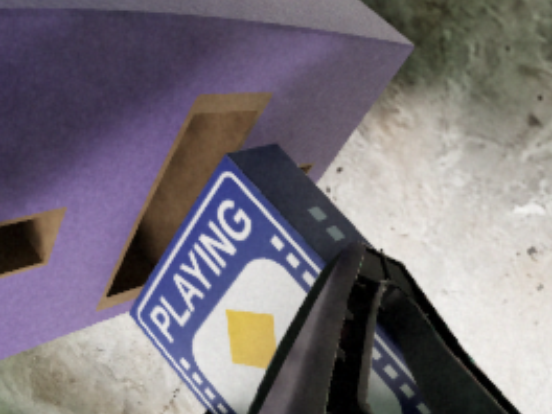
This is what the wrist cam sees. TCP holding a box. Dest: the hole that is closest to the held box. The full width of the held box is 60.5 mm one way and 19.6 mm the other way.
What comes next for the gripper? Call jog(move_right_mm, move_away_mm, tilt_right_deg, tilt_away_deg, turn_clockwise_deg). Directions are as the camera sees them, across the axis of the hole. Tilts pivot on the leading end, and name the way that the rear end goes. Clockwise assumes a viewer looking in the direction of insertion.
jog(0.0, -2.5, 0, -5, 0)
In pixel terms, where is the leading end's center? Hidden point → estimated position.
(195, 232)
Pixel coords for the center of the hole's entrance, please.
(175, 208)
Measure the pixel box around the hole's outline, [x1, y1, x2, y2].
[105, 110, 258, 298]
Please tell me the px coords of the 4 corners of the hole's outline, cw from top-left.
(194, 113), (258, 110), (163, 279), (105, 298)
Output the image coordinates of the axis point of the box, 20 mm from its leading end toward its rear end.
(244, 289)
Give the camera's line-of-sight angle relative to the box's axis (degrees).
70
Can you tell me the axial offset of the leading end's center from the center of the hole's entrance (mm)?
7.6
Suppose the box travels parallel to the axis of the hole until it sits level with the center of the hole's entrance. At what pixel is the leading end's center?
(178, 212)
